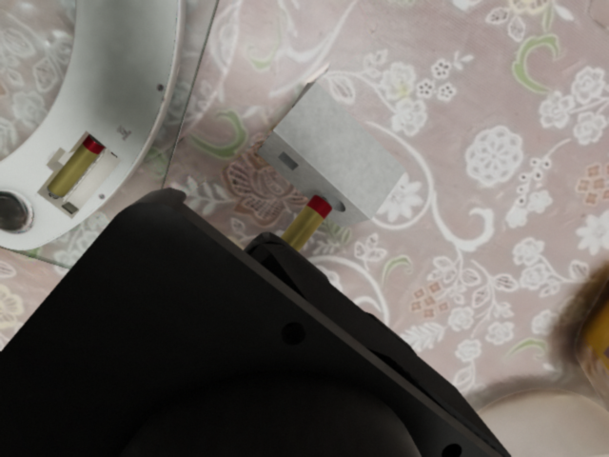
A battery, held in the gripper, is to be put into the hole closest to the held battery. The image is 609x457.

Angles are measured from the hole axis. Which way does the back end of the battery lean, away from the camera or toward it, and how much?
Away from the camera, 11.6 degrees.
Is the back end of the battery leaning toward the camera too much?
No
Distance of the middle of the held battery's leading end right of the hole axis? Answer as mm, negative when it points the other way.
-4
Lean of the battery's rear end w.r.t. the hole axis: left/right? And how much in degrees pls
left, 1.1 deg
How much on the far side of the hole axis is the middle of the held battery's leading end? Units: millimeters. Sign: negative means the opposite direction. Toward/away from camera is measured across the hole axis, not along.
-5
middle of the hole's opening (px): (333, 202)
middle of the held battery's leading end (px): (325, 199)
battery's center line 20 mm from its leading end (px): (297, 234)
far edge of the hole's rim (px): (330, 206)
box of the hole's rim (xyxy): [322, 192, 345, 211]
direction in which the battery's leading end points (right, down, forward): [0.62, -0.78, 0.11]
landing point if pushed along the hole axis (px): (329, 193)
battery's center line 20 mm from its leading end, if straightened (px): (299, 233)
